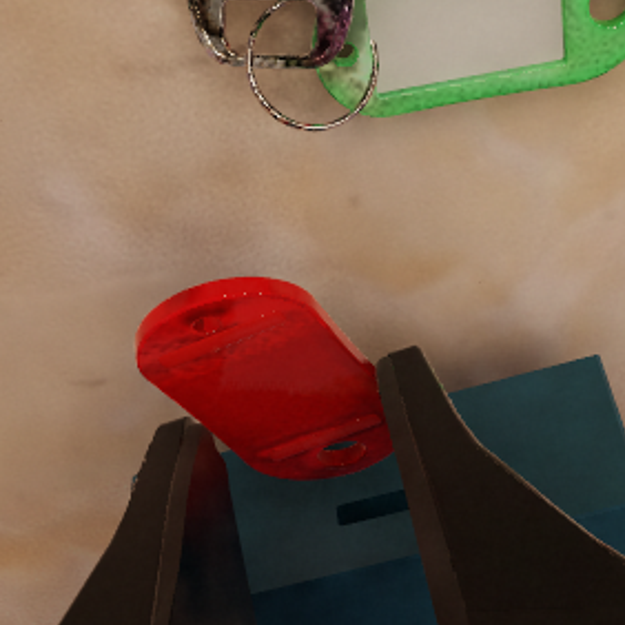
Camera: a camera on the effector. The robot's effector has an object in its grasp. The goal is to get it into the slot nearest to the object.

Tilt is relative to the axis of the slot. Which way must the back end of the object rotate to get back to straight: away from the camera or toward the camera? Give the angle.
Away from the camera, 16°
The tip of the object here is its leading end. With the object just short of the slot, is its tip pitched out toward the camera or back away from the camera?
Back away from the camera
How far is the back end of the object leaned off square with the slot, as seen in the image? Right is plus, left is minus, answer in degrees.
-12°
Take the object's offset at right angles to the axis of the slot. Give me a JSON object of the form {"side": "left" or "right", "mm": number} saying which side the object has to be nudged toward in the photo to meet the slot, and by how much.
{"side": "right", "mm": 6}
